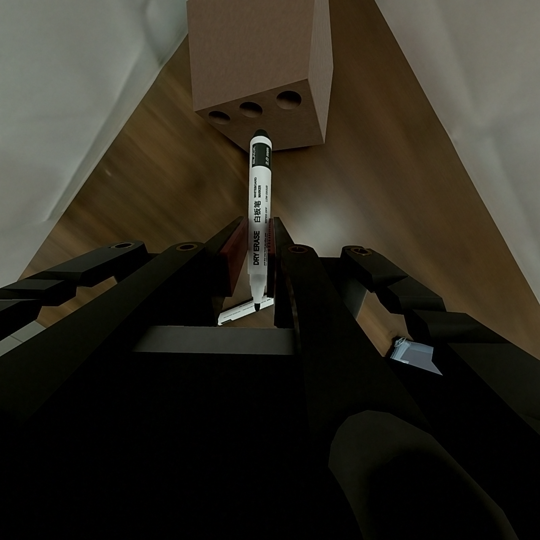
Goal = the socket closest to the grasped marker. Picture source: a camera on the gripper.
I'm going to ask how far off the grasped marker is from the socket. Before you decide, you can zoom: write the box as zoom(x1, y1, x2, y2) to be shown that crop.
zoom(170, 80, 320, 230)
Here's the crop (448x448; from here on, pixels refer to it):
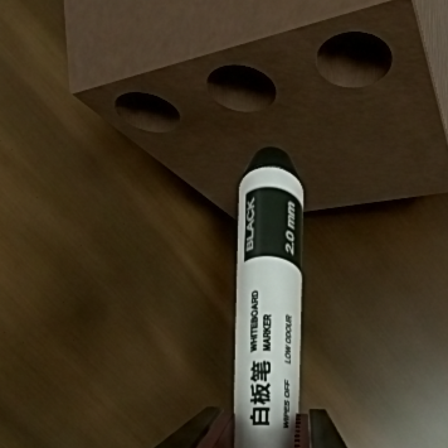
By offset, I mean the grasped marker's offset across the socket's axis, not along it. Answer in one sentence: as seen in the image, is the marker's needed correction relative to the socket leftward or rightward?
Its needed correction is leftward.
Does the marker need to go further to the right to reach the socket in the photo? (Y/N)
N
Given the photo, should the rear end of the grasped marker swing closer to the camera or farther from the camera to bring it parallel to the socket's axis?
Farther
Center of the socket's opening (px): (241, 90)
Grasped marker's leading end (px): (272, 162)
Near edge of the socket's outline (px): (240, 65)
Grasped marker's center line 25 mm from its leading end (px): (269, 258)
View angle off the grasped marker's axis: 50°
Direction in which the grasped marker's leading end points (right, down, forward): [0.02, -1.00, 0.00]
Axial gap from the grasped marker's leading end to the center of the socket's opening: 14.8 mm
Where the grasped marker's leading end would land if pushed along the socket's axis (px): (273, 92)
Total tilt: 16°
